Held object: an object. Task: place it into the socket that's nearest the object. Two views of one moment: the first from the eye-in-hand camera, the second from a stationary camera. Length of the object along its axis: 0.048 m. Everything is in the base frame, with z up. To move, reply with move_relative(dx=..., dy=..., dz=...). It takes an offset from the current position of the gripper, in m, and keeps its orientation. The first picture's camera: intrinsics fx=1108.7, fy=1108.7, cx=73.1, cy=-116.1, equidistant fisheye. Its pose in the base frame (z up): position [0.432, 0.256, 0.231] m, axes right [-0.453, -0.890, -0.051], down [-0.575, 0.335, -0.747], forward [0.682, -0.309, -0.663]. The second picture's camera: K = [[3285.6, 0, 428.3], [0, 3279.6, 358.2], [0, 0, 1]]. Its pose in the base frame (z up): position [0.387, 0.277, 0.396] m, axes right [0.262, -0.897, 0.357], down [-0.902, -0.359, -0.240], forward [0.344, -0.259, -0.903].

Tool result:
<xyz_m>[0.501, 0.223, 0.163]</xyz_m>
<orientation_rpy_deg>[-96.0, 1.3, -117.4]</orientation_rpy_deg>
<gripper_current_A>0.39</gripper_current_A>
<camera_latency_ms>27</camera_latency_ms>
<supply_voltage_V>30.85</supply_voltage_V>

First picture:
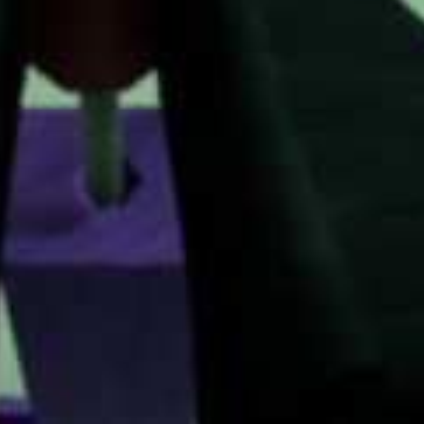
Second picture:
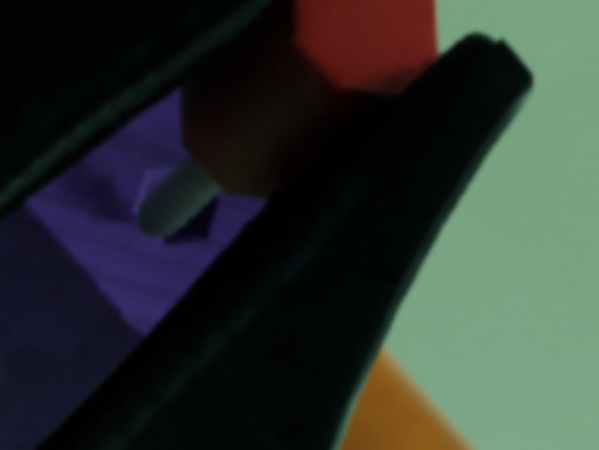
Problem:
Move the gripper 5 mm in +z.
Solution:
move_relative(dx=0.000, dy=0.000, dz=0.005)
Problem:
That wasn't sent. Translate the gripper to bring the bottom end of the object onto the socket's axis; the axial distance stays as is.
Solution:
move_relative(dx=0.004, dy=-0.002, dz=0.000)
